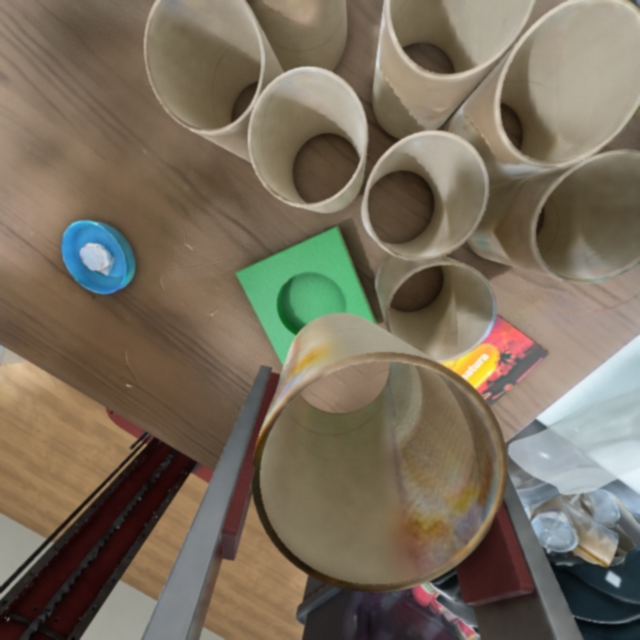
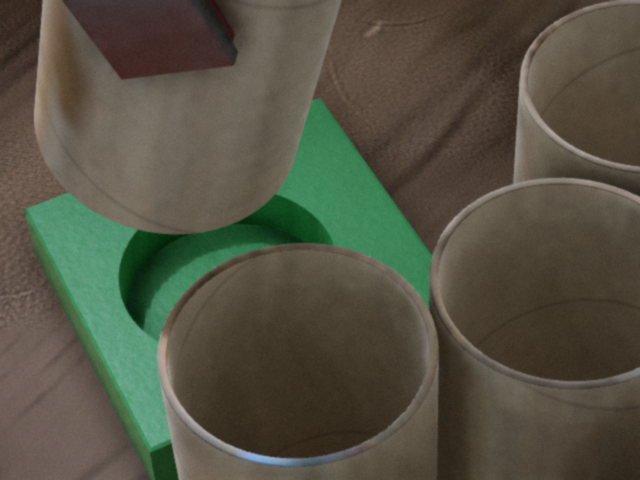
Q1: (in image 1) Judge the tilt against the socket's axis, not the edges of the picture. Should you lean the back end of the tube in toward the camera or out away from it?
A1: away
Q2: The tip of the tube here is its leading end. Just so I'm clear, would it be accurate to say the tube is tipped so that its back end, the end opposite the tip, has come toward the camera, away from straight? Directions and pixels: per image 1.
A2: Yes
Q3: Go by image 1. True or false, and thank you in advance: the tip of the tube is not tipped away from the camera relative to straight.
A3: False
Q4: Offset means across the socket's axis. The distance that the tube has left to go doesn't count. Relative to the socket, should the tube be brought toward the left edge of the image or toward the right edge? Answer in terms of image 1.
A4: It should be brought toward the left edge.
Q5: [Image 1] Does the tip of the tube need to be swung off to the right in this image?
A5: Yes.
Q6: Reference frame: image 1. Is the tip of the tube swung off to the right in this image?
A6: No.
